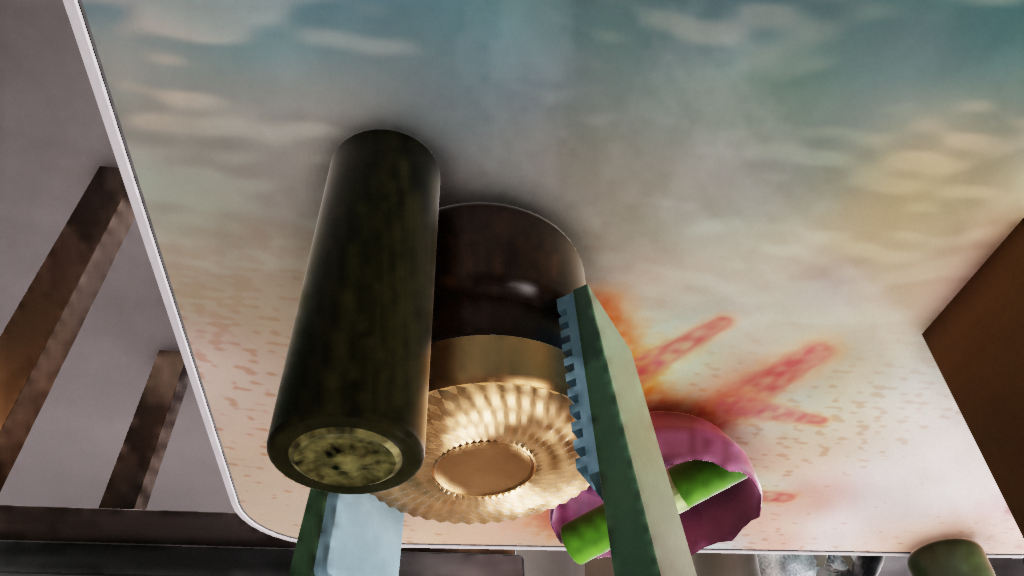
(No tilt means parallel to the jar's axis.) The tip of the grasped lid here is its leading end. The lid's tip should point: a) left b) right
b
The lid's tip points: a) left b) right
a
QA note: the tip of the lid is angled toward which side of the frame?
Left
